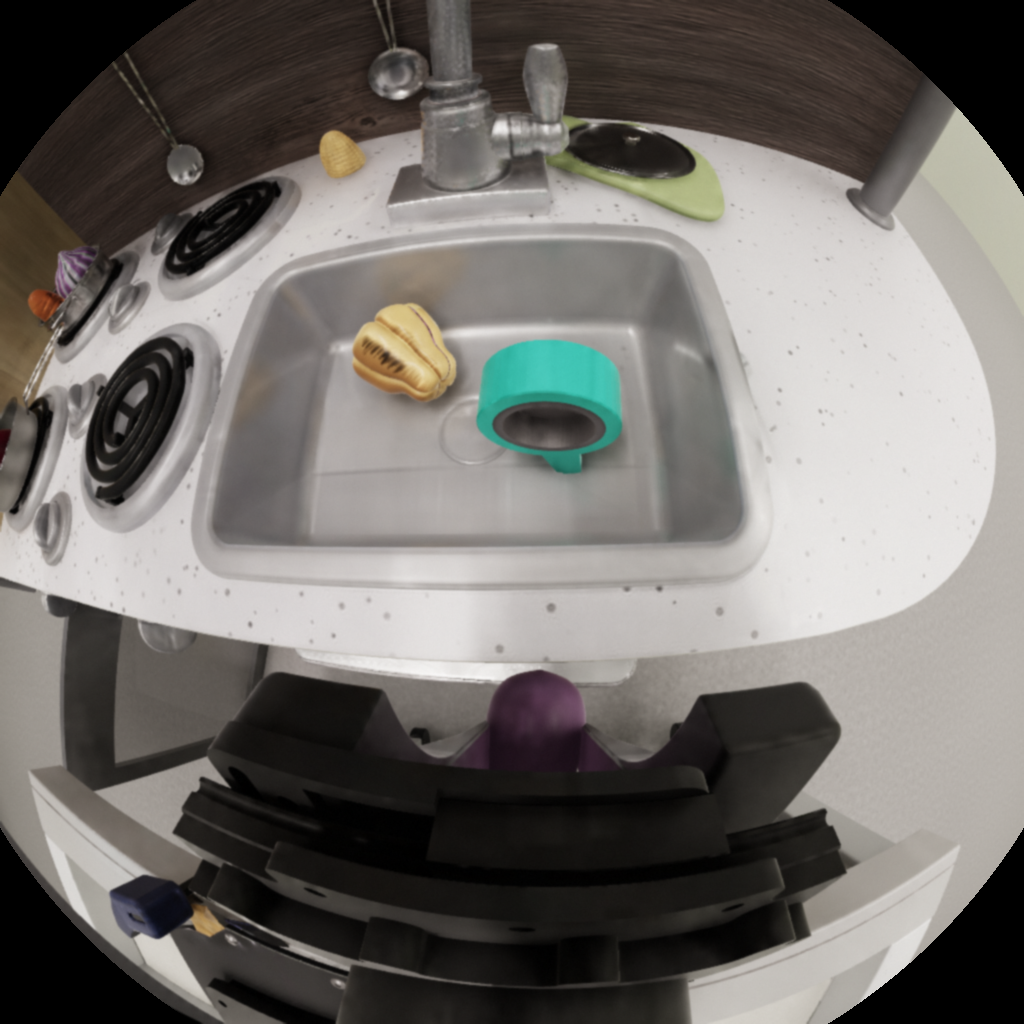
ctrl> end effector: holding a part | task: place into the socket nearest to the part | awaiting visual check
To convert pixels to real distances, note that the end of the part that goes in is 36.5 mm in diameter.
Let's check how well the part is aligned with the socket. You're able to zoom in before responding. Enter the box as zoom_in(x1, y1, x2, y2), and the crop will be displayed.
zoom_in(280, 210, 780, 710)
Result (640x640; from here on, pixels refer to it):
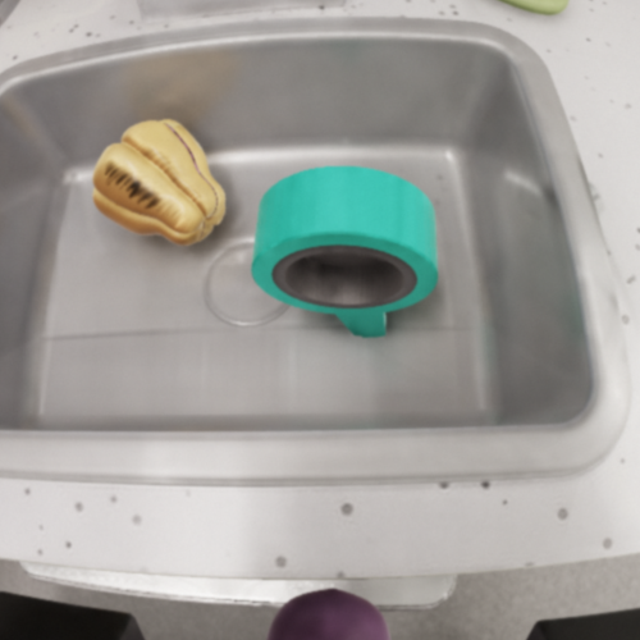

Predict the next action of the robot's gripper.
Shift the part 1.8 mm left and 2.0 mm toward the camera. Then slide it straight in.

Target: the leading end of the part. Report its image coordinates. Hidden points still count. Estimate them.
(333, 588)

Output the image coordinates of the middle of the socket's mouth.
(344, 280)

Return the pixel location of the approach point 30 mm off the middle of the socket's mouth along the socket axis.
(340, 368)

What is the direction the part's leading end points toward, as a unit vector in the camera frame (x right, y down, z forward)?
[0.08, -0.96, 0.27]

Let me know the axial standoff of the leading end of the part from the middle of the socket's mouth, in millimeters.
96.4 mm

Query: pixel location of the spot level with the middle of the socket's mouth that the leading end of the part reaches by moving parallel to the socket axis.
(349, 283)

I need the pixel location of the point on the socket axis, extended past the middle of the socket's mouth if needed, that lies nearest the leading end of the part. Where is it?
(327, 588)

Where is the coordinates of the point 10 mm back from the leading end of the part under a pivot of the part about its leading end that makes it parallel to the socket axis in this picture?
(331, 620)

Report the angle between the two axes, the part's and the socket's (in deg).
2 deg
